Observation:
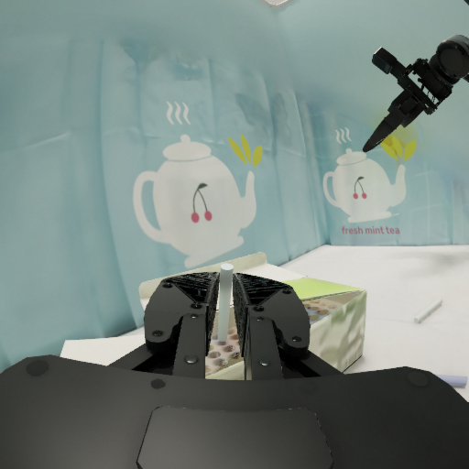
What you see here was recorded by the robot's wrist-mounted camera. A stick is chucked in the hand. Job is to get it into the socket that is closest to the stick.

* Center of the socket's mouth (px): (223, 342)
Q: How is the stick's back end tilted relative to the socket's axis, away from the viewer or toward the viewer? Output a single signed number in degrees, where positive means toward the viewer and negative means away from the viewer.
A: 19
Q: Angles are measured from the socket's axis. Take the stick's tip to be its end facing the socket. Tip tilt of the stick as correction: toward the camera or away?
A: As correction, the tip should be tilted 19° toward the camera.
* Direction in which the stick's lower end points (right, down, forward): [-0.07, 0.92, 0.39]
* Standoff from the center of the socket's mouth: 4.5 mm
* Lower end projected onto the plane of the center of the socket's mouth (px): (223, 342)
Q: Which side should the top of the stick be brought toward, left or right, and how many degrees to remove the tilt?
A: Left, 10°
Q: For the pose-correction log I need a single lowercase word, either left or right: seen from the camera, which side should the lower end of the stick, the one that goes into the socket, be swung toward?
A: right
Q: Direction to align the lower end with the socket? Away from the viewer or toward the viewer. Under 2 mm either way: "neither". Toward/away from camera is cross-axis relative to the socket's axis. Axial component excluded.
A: neither
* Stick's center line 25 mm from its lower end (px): (223, 317)
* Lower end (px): (222, 338)
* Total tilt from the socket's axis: 21°
